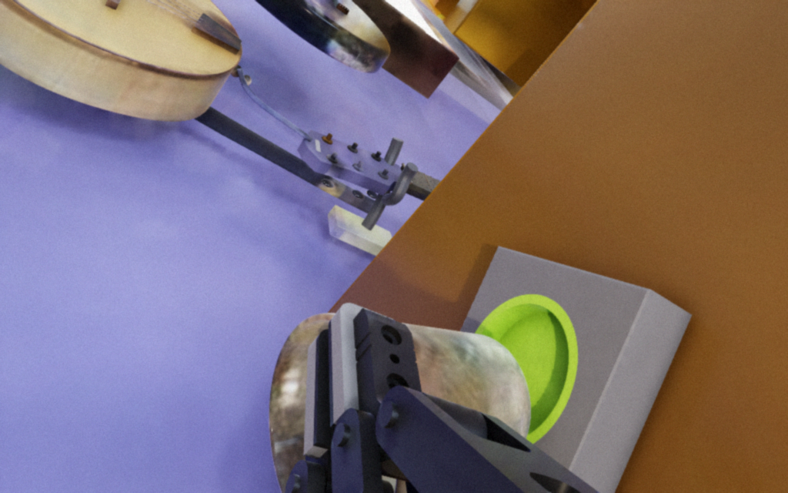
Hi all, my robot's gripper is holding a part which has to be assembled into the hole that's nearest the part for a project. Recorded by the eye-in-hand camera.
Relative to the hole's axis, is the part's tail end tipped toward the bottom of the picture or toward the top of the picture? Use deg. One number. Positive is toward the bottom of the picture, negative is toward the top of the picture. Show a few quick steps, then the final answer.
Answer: Leading end at (481, 399)
10 mm back along its center line: (464, 404)
If it were straight, that would be at (463, 393)
The difference has a component of 9.3 px toward the bottom of the picture
At about 2.62 px/mm, that's 9.3 / 2.62 = 3.5 mm
Its tail end leans asin(3.5 / 10) = 20° that way, so its leading end points toward the top of the picture
So: 20

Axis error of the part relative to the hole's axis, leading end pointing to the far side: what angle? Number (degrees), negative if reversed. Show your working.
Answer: Leading end at (481, 399)
10 mm back along its center line: (464, 404)
If it were straight, that would be at (463, 393)
The difference has a component of 2.9 px to the near side
At about 1.77 px/mm, that's 2.9 / 1.77 = 1.6 mm
Its tail end leans asin(1.6 / 10) = 9° that way, so its leading end points to the far side
So: 9

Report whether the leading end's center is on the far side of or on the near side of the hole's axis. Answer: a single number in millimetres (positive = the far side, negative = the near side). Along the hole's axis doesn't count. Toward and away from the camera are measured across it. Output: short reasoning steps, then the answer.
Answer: Leading end at (481, 399), hole at (512, 370)
Gap along the axis ≈ 15.4 mm
Pushed straight in, it lands at (507, 409)
Its miss has a component of 7.8 px to the near side
Scale that way ≈ 1.78 px/mm
Offset = 7.8 / 1.78 = 4.4 mm
So: -4.4
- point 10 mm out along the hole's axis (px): (496, 363)
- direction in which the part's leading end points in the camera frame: [0.75, 0.01, 0.66]
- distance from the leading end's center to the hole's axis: 16.3 mm
